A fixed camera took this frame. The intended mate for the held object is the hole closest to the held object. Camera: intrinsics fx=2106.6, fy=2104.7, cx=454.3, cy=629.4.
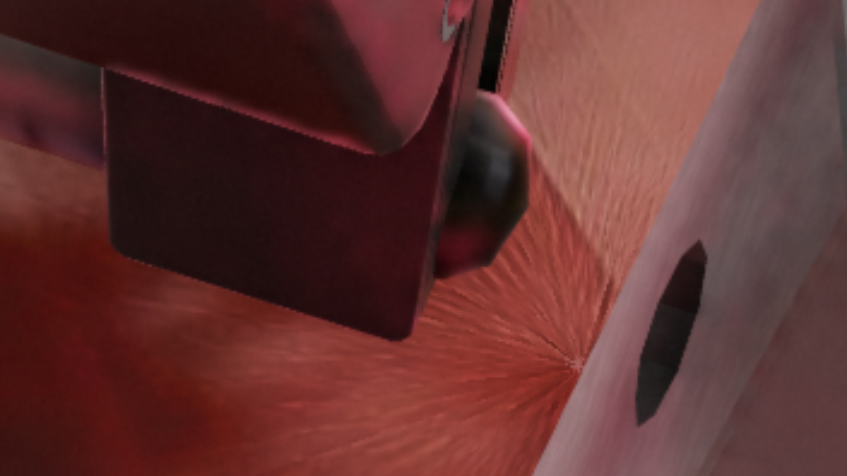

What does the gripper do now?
Tilt the held object's back end 13 degrees to the near side, pivoting on its leading end. Shift the held object 5.3 mm toward the bottom of the picture and 6.0 mm to the far side. Then guide it straight in.
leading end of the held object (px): [528, 207]
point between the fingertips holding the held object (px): [330, 169]
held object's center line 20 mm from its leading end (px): [252, 118]
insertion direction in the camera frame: [0.94, 0.28, 0.16]
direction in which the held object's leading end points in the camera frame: [0.95, 0.32, -0.06]

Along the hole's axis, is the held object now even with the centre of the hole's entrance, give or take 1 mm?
no
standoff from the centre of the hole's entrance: 13.4 mm
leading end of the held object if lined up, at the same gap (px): [493, 276]
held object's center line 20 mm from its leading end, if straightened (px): [246, 112]
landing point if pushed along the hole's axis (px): [710, 268]
